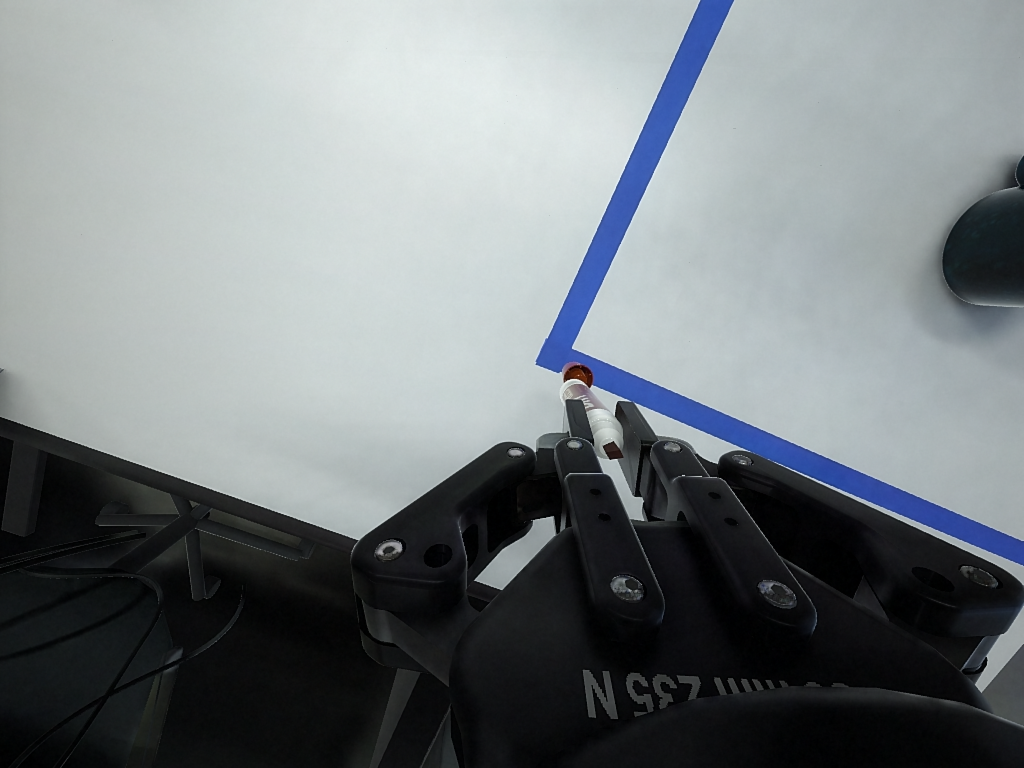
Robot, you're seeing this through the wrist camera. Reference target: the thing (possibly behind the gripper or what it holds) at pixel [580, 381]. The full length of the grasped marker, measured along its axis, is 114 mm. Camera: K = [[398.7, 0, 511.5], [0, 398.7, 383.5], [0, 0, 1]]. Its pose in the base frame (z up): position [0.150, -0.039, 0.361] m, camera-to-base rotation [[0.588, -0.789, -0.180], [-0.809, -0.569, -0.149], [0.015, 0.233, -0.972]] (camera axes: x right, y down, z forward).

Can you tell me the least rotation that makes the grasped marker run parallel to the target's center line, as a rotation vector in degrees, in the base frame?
[5, -2, 0]
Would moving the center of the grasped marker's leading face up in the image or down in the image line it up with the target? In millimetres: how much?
Up, 6.9 mm
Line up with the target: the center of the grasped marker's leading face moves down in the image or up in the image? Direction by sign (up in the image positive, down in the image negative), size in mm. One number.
6.9
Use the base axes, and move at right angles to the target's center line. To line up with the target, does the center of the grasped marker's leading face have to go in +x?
Yes
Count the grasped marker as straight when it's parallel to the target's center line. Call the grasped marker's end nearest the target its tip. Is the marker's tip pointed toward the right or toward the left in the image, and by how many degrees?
Toward the right, 3°
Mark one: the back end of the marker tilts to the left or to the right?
left
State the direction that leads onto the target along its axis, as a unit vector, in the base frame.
[0.00, 0.00, -1.00]
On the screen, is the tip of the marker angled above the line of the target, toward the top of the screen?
No
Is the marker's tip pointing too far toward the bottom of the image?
Yes
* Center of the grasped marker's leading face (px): (573, 393)
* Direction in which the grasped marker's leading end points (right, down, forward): [0.03, -0.16, 0.99]
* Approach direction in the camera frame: [-0.01, -0.23, 0.97]
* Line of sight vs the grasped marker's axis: 13 degrees
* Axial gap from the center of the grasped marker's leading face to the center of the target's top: 3.0 mm
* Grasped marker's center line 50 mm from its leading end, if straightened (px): (590, 419)
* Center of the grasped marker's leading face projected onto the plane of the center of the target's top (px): (573, 392)
